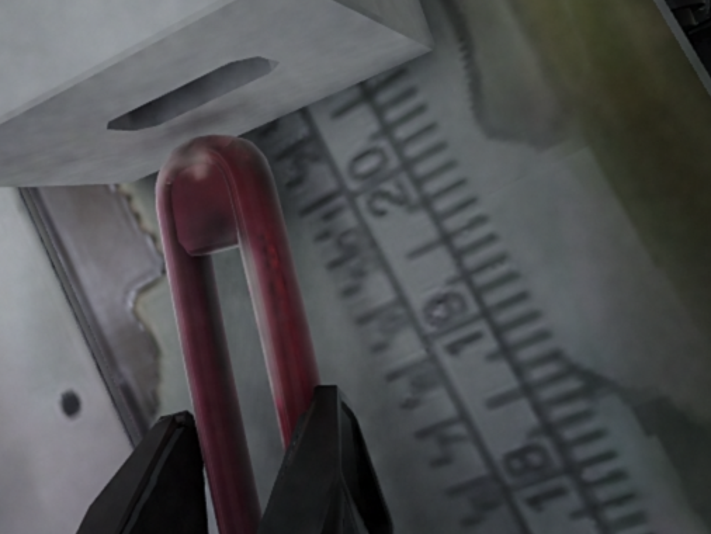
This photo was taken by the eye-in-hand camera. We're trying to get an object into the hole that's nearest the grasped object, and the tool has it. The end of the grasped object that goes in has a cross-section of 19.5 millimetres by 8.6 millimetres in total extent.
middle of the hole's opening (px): x=191, y=96
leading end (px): x=203, y=138
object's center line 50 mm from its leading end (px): x=269, y=476
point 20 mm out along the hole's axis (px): x=240, y=243
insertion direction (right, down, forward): [-0.31, -0.95, 0.07]
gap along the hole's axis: 2 mm
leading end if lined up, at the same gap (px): x=197, y=114
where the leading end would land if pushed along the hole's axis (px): x=197, y=123

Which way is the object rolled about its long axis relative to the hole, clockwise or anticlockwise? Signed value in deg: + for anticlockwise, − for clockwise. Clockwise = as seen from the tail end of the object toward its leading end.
8

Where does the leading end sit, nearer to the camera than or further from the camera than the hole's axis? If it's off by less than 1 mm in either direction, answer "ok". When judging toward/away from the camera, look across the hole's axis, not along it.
further

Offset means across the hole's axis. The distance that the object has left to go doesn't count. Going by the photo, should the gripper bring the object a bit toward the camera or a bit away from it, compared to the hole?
A bit toward the camera, 16 mm.

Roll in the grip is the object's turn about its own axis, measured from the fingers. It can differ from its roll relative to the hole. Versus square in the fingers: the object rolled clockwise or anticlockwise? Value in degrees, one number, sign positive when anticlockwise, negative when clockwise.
6

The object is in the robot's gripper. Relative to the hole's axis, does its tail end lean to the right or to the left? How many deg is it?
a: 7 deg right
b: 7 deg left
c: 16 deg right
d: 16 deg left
b

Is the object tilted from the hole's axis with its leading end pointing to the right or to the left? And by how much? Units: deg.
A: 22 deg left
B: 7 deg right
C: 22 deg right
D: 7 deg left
B

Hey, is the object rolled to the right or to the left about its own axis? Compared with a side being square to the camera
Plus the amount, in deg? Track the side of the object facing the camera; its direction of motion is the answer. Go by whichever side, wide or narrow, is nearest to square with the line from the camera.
left, 35 deg
